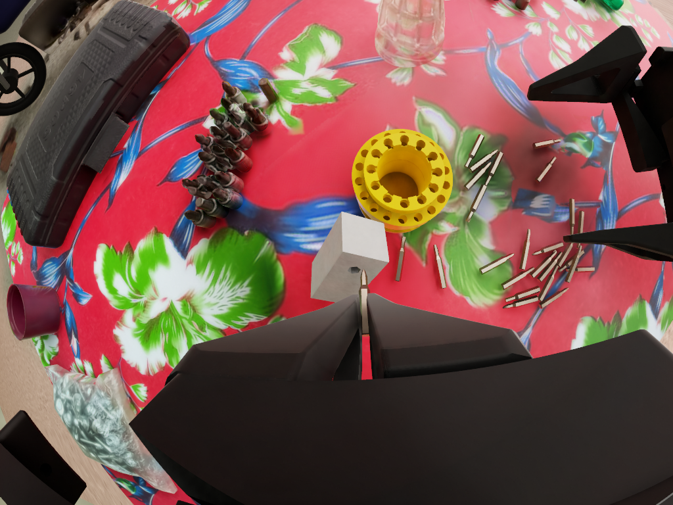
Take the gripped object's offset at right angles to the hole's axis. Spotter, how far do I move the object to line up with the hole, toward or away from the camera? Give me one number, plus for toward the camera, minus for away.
-6.8 mm
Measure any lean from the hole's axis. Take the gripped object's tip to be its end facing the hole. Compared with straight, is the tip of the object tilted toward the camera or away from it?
The tip is tilted 7.5° toward the camera.
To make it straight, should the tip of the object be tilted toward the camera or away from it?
The tip should be tilted 7.5° away from the camera.
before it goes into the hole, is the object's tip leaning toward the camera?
yes
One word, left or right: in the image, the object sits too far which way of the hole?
right
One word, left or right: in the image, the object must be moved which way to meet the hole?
left
